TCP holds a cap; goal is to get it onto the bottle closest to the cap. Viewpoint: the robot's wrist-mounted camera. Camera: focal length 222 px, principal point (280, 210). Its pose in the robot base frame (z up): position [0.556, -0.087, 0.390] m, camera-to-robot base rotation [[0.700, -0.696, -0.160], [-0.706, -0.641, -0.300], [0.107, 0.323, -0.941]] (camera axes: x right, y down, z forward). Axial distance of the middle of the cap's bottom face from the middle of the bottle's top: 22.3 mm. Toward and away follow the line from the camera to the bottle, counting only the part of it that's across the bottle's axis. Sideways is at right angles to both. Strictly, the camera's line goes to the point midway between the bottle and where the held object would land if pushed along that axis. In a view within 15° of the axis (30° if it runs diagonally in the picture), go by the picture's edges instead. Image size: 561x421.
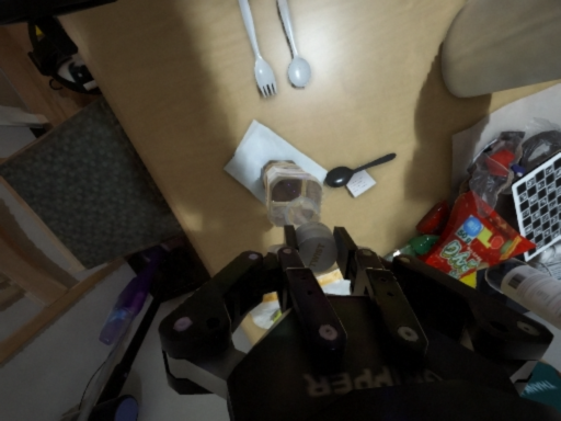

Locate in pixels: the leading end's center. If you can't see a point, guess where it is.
(312, 240)
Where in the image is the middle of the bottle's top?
(306, 221)
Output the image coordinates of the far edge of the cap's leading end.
(321, 256)
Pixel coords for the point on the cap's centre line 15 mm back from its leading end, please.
(315, 250)
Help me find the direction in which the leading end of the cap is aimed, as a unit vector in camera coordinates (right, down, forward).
[-0.01, -0.36, 0.93]
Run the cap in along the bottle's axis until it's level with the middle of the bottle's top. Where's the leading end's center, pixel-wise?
(306, 228)
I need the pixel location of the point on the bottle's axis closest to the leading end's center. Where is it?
(312, 232)
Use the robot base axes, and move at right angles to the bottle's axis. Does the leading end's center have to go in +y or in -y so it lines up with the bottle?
+y
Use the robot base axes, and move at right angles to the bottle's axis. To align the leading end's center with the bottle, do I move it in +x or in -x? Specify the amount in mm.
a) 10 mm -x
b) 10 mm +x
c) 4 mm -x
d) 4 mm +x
d
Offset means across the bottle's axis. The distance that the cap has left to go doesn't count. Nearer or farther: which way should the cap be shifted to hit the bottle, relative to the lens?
Nearer
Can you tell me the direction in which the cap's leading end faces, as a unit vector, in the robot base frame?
[0.09, -0.04, -0.99]
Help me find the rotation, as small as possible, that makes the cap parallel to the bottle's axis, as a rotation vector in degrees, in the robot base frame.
[2, 5, 0]
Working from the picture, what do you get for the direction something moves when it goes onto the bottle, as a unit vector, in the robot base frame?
[0.00, 0.00, -1.00]
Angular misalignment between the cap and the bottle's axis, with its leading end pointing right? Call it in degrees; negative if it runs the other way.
6
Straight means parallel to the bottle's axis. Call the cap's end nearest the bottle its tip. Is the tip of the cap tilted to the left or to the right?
The tip is tilted to the right.
